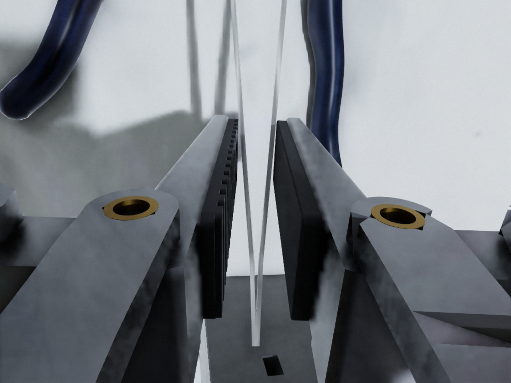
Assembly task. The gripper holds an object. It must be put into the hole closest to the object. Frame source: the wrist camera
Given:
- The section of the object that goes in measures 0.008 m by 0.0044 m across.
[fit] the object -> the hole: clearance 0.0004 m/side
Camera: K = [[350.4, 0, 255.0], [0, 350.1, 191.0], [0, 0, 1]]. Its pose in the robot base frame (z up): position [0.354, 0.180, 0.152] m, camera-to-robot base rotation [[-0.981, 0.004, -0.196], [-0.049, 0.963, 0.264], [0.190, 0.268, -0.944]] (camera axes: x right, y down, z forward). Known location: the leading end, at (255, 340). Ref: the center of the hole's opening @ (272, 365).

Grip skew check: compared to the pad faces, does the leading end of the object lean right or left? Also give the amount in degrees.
right, 2°
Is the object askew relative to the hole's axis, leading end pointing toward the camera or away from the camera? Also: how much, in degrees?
toward, 5°
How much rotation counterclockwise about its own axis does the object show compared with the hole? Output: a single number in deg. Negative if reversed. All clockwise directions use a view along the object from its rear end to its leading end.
-12
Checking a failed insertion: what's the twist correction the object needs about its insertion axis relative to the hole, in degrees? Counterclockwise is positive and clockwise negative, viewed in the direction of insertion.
12°
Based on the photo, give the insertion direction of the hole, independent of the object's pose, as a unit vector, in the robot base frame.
[0.02, 1.00, 0.00]
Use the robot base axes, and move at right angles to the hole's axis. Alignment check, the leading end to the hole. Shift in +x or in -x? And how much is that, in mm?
-x, 4.3 mm
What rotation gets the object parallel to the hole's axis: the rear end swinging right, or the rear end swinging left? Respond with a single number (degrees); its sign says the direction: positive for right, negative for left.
+4
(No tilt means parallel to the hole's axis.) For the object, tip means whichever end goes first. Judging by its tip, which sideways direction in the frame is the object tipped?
Right
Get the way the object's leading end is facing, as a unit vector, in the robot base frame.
[-0.02, 0.99, 0.10]
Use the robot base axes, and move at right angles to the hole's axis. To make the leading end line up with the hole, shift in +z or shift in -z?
+z
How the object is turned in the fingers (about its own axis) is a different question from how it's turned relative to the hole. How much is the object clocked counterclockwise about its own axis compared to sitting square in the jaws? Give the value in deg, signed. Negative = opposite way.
-1
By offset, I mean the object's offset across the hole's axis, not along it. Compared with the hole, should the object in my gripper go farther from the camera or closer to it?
It should go closer to the camera.
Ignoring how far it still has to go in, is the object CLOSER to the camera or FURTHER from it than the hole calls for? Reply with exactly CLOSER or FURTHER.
FURTHER
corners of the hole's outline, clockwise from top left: (261, 356), (277, 354), (284, 374), (267, 376)
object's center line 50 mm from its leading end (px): (256, 198)
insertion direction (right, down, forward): [-0.07, 0.96, 0.26]
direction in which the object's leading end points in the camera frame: [-0.01, 0.99, 0.17]
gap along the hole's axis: 3.2 mm
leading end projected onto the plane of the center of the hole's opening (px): (255, 348)
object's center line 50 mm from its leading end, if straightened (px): (266, 202)
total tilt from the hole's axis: 6°
